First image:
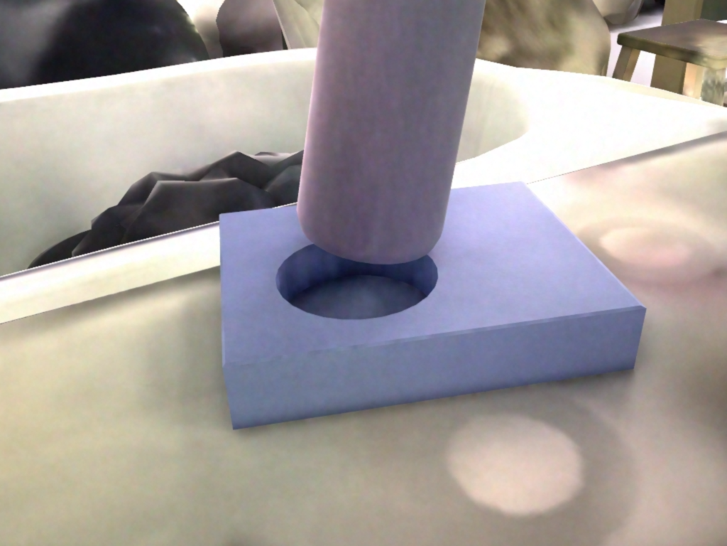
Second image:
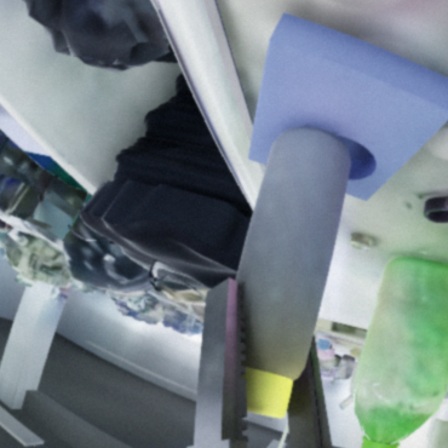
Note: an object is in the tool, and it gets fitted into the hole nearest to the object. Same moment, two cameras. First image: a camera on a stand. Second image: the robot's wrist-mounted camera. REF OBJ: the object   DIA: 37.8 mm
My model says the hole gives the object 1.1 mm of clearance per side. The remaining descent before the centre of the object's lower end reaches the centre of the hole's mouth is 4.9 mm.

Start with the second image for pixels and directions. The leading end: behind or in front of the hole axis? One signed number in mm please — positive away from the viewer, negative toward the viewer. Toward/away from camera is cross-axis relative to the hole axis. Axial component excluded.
-7.0

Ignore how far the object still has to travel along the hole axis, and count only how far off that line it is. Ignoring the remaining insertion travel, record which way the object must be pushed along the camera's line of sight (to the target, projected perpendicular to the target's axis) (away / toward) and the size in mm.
Away, 7.0 mm

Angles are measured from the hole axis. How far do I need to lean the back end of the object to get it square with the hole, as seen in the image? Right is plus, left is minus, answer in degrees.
-3°

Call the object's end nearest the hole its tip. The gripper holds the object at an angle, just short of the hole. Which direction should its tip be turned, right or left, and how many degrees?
Right, 3 degrees

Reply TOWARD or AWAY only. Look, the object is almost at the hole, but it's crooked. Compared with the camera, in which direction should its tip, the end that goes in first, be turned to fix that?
TOWARD

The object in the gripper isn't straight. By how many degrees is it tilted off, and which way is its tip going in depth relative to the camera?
9°, tip away from the camera
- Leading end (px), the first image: (368,229)
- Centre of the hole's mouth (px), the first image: (356,273)
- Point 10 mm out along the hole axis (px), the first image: (355,237)
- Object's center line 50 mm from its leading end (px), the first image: (399,33)
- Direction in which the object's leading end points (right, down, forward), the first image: [-0.13, 0.85, 0.52]
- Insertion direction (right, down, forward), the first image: [0.03, 0.86, 0.51]
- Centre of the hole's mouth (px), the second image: (336,158)
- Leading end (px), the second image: (312,152)
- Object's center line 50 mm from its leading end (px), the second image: (289,246)
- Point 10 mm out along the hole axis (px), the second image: (331,175)
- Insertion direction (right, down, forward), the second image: [0.28, -0.88, 0.38]
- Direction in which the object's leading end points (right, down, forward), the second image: [0.21, -0.83, 0.52]
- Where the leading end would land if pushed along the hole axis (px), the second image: (314,144)
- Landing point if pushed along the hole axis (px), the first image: (368,246)

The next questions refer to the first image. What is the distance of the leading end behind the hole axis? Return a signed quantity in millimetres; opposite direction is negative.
13.6

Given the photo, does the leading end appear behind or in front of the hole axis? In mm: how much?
Behind, 13.6 mm
